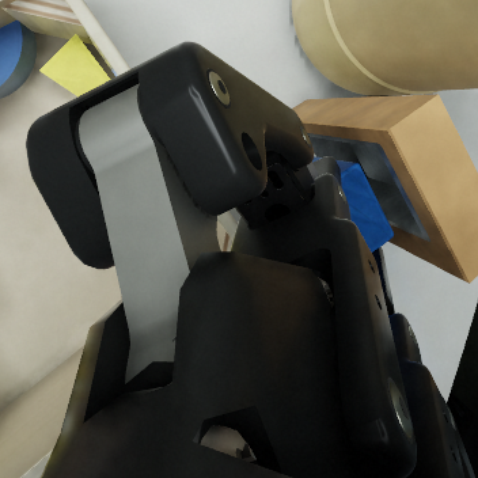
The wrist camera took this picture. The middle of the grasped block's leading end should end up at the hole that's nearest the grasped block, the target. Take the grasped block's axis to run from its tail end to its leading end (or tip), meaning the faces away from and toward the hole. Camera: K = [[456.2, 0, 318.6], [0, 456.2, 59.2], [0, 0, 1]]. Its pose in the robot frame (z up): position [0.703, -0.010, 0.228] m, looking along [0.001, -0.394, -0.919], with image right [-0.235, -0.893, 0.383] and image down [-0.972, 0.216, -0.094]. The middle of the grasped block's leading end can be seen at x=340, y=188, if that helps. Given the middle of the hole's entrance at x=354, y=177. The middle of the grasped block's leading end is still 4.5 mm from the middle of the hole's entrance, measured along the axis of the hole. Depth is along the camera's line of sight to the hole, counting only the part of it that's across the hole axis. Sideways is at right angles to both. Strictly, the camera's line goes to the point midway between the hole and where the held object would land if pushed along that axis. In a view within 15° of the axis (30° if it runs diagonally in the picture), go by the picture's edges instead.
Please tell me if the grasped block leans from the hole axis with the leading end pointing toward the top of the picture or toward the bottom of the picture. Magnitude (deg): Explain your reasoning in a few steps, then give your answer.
Leading end at x=340, y=188
10 mm back along its center line: x=320, y=202
If it were straight, that would be at x=320, y=203
The difference has a component of 0.7 px toward the top of the picture
At about 2.63 px/mm, that's 0.7 / 2.63 = 0.3 mm
Its tail end leans asin(0.3 / 10) = 2° that way, so its leading end points toward the bottom of the picture
Answer: down, 2 degrees
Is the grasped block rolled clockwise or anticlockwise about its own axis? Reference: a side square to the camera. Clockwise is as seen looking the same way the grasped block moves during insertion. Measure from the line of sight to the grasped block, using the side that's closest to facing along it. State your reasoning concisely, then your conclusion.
Across its leading end, its midline runs from x=324, y=156 to x=356, y=219
Square to the camera, that would run from x=320, y=157 to x=360, y=220
So it's rolled about 19° clockwise
Answer: clockwise
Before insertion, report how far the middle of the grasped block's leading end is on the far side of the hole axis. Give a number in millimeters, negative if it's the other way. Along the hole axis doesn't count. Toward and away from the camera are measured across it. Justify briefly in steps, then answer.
Leading end at x=340, y=188, hole at x=354, y=177
Gap along the axis ≈ 4.5 mm
Pushed straight in, it lands at x=348, y=182
Its miss has a component of 7.4 px further from the camera
Scale that way ≈ 0.77 px/mm
Offset = 7.4 / 0.77 = 9.6 mm
Answer: 9.6
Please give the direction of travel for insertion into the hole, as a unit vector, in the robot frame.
[0.26, -0.96, 0.00]
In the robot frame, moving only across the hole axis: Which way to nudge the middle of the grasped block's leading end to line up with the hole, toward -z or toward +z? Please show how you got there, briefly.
Move toward the bottom of the picture ≈ 0.0 mm, along [-0.90, -0.24, 0.37]
Move further from the camera ≈ -9.6 mm, along [-0.36, -0.10, -0.93]
z: 0.0 × 0.37 + -9.6 × -0.93 = 8.9 mm
Answer: +z
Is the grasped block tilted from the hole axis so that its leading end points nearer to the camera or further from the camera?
further
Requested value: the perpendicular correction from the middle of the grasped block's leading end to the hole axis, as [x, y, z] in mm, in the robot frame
[3.5, 1.0, 8.9]
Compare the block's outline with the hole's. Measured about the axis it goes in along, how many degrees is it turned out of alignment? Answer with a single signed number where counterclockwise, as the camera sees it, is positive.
+2 degrees
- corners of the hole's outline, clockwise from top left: x=305, y=135, x=377, y=147, x=423, y=235, x=339, y=198
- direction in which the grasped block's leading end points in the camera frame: [0.81, -0.43, 0.41]
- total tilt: 3 degrees
